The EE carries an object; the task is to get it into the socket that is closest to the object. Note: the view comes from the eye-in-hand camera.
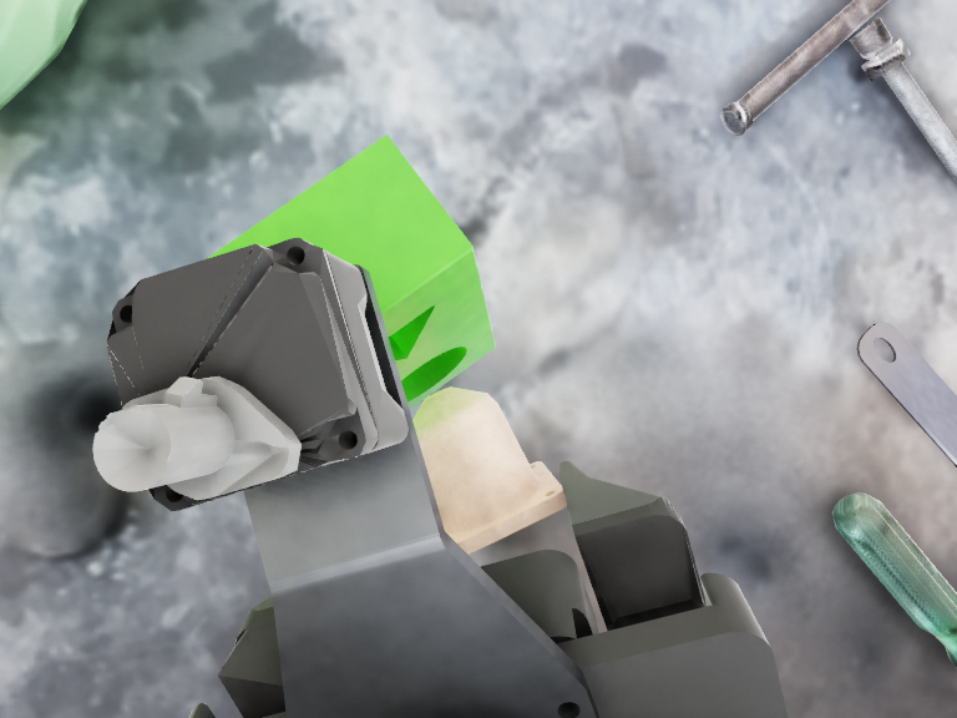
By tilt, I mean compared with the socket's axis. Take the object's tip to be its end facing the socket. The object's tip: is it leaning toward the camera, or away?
toward

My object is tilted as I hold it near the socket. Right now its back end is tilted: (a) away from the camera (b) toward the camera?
a

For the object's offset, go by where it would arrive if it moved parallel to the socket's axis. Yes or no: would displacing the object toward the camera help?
No

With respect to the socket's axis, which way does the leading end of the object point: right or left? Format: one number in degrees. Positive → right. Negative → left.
10

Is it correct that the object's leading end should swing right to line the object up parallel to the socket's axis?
No
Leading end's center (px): (437, 393)
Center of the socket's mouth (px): (425, 378)
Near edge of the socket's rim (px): (417, 368)
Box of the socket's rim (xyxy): [381, 346, 466, 409]
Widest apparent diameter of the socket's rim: 103 px
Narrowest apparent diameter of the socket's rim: 24 px
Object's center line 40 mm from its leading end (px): (493, 510)
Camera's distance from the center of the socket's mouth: 21.2 cm
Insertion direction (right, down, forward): [-0.58, -0.79, 0.21]
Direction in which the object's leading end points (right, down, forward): [-0.42, -0.90, -0.08]
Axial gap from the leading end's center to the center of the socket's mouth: 8 mm
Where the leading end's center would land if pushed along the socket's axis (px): (422, 372)
